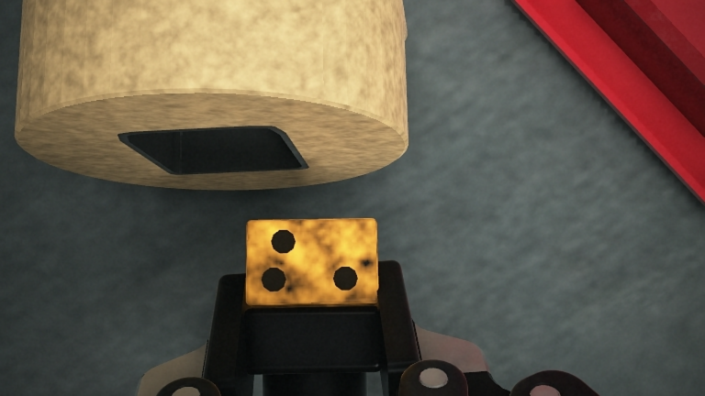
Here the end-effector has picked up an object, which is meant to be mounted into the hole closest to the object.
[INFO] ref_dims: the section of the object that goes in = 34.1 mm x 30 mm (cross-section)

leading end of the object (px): [313, 230]
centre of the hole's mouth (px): [219, 152]
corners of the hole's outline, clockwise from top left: [118, 134], [274, 127], [303, 167], [175, 173]
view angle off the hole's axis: 76°
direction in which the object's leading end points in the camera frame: [-0.02, -0.98, 0.19]
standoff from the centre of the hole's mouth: 19.1 mm
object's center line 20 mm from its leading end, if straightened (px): [314, 316]
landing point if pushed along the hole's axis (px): [312, 151]
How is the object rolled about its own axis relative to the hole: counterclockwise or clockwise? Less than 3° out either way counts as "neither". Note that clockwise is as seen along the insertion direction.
clockwise
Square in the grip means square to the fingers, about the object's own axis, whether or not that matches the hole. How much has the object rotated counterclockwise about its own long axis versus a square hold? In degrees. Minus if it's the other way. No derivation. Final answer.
0
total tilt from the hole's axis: 0°
